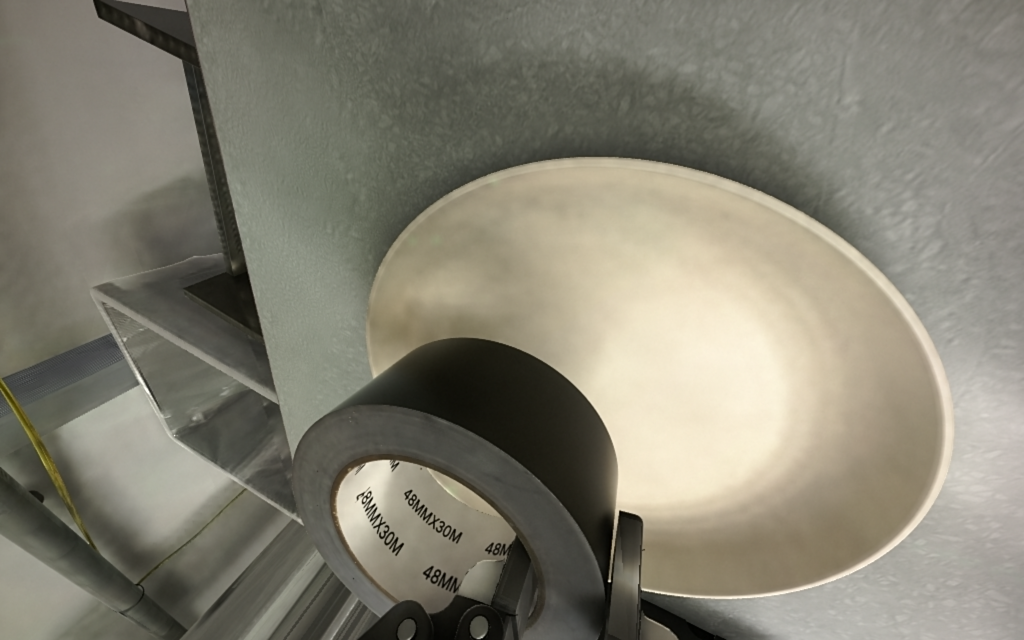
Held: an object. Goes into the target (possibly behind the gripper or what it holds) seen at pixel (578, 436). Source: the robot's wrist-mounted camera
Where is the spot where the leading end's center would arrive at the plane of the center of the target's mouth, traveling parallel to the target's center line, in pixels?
[509, 413]
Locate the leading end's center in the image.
[486, 453]
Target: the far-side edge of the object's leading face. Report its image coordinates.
[459, 529]
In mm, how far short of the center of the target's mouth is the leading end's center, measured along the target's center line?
27 mm
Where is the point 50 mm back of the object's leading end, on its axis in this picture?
[429, 553]
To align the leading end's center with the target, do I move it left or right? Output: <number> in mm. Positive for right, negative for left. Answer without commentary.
36
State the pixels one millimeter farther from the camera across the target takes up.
1.4
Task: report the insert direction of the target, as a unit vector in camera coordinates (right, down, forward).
[0.38, -0.49, 0.78]
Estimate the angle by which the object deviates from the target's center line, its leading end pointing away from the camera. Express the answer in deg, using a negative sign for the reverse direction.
10.0
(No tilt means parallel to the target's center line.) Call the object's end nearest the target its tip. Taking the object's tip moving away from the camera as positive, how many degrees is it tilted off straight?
10.0°
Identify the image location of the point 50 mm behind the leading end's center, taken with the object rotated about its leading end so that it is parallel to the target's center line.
[424, 564]
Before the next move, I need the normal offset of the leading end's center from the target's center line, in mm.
36 mm
